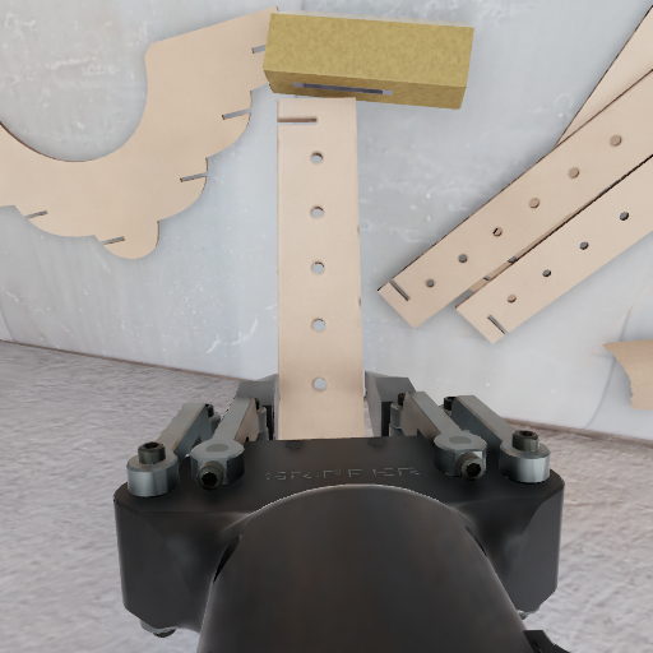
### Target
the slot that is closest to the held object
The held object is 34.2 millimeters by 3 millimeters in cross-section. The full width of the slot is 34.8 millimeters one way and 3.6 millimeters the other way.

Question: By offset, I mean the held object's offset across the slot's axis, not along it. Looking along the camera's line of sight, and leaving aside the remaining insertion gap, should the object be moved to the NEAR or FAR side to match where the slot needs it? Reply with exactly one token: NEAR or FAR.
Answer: NEAR
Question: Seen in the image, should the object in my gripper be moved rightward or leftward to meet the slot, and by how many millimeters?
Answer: Rightward, 10.4 mm
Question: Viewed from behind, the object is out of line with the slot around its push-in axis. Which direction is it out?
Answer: Clockwise
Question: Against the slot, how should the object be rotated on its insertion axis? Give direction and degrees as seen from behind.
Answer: Anticlockwise 6°
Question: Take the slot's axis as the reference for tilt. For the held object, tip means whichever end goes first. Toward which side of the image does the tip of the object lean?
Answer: Left
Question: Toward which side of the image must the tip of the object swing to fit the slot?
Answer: Right
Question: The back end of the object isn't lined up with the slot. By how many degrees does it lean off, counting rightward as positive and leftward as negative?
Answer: +9°
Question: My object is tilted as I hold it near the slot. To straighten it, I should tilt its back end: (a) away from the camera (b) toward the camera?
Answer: a
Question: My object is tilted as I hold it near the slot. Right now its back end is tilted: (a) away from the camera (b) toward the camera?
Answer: b
